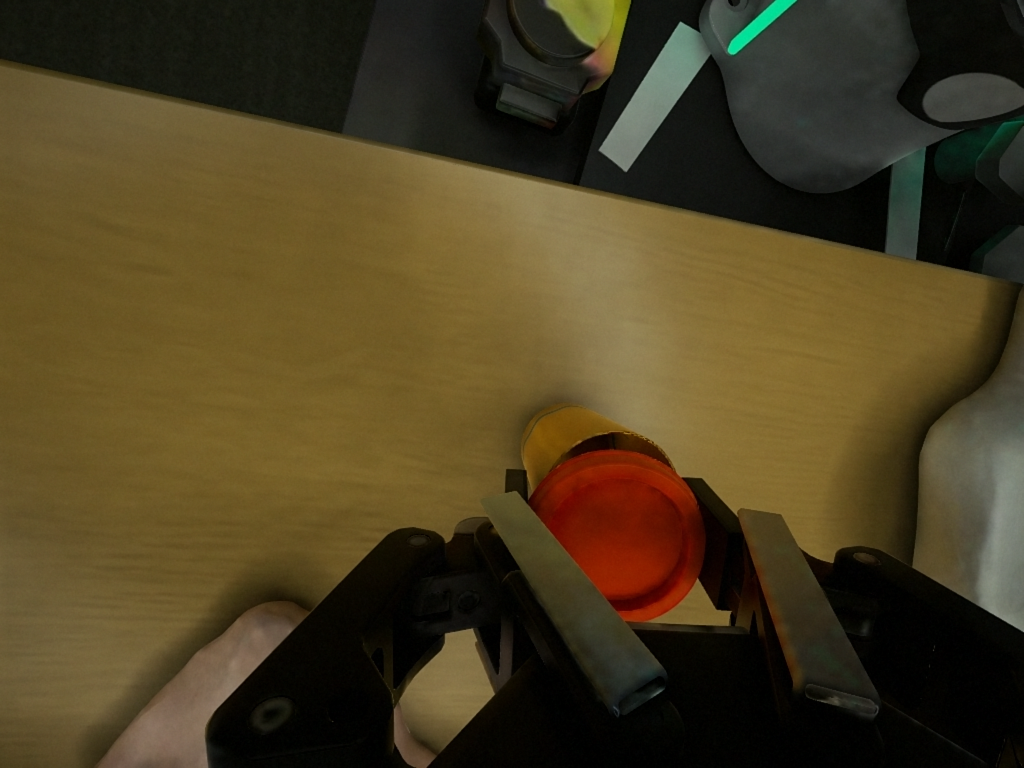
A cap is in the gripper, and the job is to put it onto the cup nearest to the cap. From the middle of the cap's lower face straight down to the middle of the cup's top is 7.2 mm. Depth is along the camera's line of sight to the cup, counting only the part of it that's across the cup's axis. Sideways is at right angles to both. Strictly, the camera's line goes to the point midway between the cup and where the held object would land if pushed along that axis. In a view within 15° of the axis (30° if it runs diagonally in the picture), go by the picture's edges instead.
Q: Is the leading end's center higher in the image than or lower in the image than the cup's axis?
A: Lower
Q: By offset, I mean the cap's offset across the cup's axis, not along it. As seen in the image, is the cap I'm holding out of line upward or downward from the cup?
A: downward
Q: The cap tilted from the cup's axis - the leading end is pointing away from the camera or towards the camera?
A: Away
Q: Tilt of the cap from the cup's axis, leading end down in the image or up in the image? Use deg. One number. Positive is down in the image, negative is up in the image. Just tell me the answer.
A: -10.2
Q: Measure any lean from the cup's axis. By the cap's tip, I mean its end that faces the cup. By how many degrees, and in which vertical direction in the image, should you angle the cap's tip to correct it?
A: 10.2° down
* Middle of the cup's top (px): [613, 501]
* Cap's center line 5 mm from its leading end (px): [614, 543]
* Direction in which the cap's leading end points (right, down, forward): [-0.03, -0.19, 0.98]
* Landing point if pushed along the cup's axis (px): [601, 524]
